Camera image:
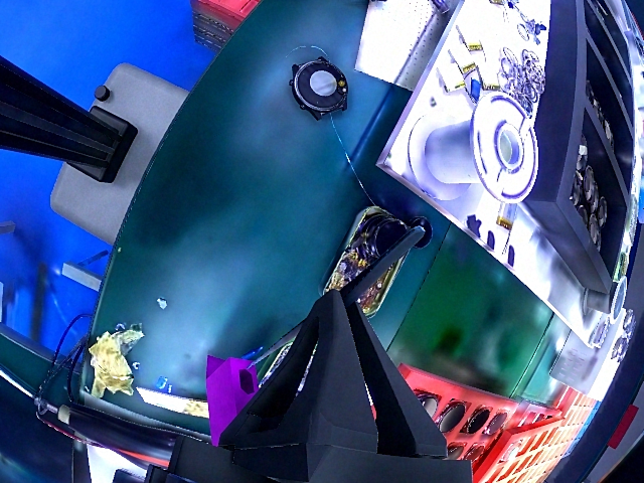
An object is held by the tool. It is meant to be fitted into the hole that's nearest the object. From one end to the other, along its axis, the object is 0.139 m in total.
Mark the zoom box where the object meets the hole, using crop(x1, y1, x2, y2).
crop(200, 320, 310, 430)
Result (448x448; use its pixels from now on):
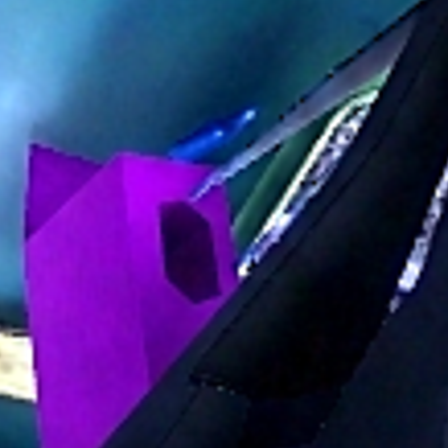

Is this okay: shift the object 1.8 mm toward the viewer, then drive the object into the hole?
No. Swing the object's back end 2° away from the viewer, pivoting on its leading end. Then make that move, and push it straight in.

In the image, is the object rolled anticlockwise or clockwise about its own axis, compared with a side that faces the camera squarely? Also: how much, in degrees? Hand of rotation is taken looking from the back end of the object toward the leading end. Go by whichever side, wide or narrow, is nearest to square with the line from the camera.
10° clockwise

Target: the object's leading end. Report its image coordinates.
[211, 233]

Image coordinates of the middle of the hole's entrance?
[188, 251]

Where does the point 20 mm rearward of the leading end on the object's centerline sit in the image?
[272, 184]

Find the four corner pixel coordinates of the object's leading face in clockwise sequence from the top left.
[186, 197], [191, 195], [237, 268], [232, 271]

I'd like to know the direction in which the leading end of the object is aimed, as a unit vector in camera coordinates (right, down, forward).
[-0.60, 0.66, 0.45]

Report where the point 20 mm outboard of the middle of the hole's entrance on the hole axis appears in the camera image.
[250, 204]

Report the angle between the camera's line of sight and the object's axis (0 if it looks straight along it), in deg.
35

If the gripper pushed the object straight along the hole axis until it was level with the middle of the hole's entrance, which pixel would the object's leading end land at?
[195, 245]

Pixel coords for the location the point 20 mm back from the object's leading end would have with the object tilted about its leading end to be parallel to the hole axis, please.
[276, 183]
